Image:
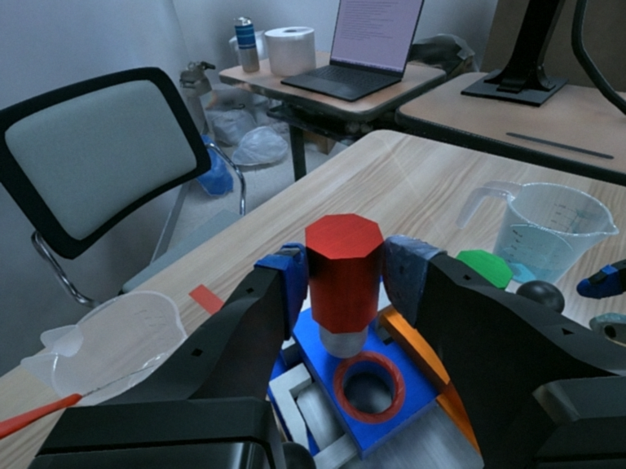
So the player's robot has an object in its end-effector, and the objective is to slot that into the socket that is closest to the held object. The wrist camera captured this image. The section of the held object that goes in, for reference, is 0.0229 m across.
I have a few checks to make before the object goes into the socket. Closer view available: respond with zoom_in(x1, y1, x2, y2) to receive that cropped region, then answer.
zoom_in(260, 209, 520, 469)
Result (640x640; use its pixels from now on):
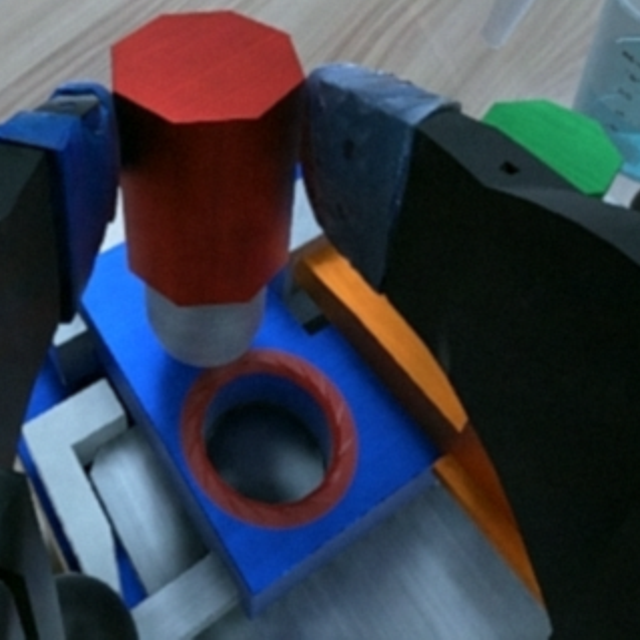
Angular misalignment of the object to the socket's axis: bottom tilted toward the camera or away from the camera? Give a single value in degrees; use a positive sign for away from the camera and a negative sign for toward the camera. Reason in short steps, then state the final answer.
If it were straight, the object would be seen about 30° from end-on
It's seen about 36° from end-on
Its top leans 36 - 30 = 6° away from the camera, so its bottom points toward the camera
Final answer: -6
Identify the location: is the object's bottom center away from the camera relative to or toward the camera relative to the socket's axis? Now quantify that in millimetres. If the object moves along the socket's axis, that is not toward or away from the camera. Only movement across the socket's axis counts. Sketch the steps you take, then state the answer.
Bottom at [204, 321], socket at [267, 430]
Gap along the axis ≈ 9.8 mm
Pushed straight in, it lands at [204, 346]
Its miss has a component of 76.5 px away from the camera
Scale that way ≈ 4.94 px/mm
Offset = 76.5 / 4.94 = 15.5 mm
Final answer: 15.5 mm away
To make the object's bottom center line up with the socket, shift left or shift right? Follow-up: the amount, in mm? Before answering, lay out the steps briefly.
Bottom at [204, 321], socket at [267, 430]
Gap along the axis ≈ 9.8 mm
Pushed straight in, it lands at [204, 346]
Its miss has a component of 67.5 px left
Scale that way ≈ 5.13 px/mm
Offset = 67.5 / 5.13 = 13.2 mm
Final answer: 13.2 mm right
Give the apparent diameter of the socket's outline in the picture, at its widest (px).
146
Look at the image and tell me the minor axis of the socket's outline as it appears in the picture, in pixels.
131
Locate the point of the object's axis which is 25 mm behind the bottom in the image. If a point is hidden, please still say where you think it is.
[204, 235]
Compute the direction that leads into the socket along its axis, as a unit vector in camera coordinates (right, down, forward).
[0.07, 0.75, 0.66]
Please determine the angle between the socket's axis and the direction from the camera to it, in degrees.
23
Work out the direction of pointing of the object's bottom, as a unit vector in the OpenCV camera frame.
[0.06, 0.81, 0.58]
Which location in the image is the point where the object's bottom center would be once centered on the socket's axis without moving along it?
[270, 407]
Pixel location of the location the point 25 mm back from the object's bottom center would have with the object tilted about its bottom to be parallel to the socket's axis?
[204, 247]
